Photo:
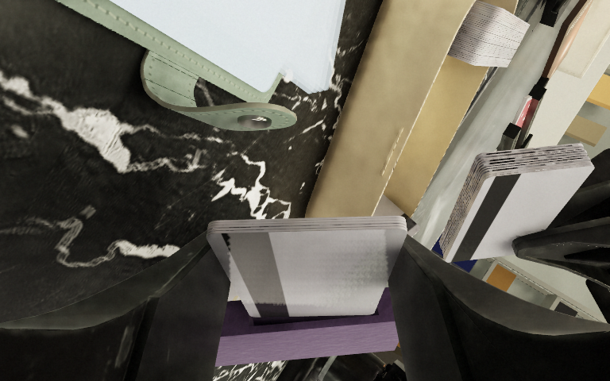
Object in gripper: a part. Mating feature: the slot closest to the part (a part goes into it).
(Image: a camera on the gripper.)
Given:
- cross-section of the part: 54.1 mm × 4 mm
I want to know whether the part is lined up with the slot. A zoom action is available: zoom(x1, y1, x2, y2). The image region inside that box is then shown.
zoom(130, 80, 400, 350)
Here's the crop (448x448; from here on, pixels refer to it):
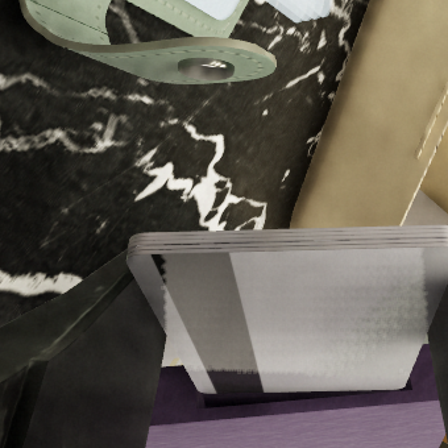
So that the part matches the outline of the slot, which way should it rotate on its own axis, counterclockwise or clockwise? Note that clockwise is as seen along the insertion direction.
Counterclockwise
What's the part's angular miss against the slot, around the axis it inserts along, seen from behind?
4 degrees clockwise
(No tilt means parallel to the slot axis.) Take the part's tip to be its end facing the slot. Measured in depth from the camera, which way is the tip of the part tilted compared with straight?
Away from the camera
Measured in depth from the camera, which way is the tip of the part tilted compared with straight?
Away from the camera
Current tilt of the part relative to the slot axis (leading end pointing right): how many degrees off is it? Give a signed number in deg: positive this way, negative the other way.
0
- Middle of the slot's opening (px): (303,386)
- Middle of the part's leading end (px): (301,384)
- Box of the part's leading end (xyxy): [202, 374, 401, 394]
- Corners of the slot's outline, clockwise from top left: (196,382), (407,363), (412,389), (196,409)
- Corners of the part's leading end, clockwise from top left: (202,378), (399,374), (401,389), (202,394)
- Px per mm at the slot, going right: 3.7
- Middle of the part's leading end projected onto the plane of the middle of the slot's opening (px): (301,386)
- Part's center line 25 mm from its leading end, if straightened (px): (299,344)
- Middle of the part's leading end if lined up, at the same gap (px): (303,383)
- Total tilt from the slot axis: 6°
